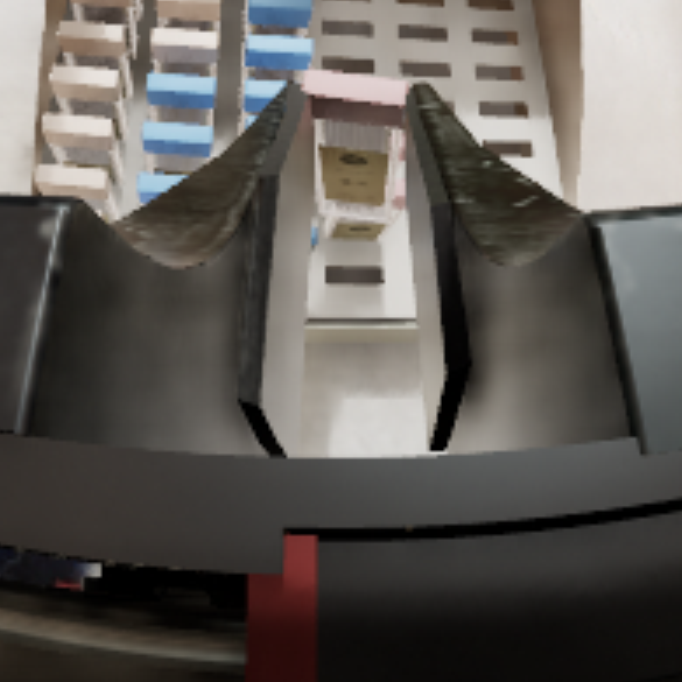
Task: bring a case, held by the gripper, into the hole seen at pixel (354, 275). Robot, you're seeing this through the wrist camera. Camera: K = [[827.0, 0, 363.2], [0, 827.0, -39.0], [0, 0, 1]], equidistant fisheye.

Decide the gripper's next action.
Tilt the case's rear end 10.0 degrees right, pivoting on its leading end. Turn it 9.4 degrees counterclockwise, as seen from its rear end. Shift the case 6 mm right and 8 mm down in the image. Then push it straight in.

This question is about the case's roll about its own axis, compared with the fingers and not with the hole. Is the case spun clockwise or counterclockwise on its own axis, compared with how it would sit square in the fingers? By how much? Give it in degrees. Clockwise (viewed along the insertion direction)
clockwise, 8.4 degrees
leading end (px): (355, 210)
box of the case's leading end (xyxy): [318, 195, 392, 224]
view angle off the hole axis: 16.2 degrees
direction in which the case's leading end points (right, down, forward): [-0.01, 0.56, 0.83]

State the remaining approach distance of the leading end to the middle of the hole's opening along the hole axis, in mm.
Hard to tell from this far: about 22 to 48 mm. A closer look would settle it.
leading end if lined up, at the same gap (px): (381, 241)
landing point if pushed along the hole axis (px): (333, 248)
